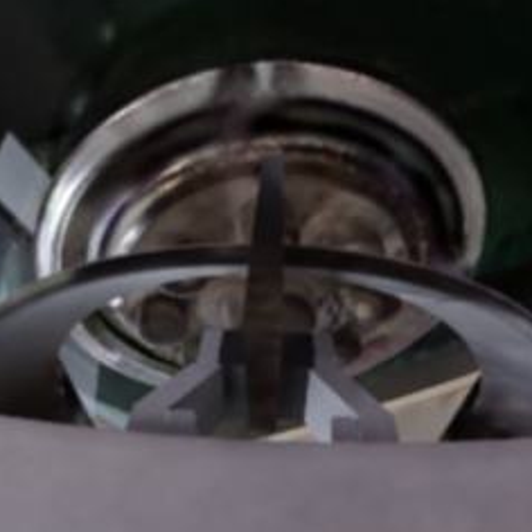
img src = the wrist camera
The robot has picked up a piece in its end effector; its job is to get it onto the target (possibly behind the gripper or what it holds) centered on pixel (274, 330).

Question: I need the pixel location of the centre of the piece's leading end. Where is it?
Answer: (269, 371)
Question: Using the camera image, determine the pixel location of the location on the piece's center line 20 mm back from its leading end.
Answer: (267, 411)
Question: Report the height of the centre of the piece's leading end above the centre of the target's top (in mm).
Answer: 22.0
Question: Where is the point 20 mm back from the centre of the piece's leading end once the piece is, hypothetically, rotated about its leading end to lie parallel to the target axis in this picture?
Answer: (274, 411)
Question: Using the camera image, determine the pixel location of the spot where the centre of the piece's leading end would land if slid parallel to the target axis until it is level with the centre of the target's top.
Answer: (263, 331)
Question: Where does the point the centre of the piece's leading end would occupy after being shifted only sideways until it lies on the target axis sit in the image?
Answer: (280, 370)
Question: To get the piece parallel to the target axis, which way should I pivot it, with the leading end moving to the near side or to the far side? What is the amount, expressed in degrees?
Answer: 1 degree to the near side
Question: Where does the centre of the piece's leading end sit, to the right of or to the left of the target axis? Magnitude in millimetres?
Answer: 5.2 mm left
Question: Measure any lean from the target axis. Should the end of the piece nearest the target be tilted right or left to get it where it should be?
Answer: left
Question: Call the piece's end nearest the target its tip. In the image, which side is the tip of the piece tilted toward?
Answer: Right
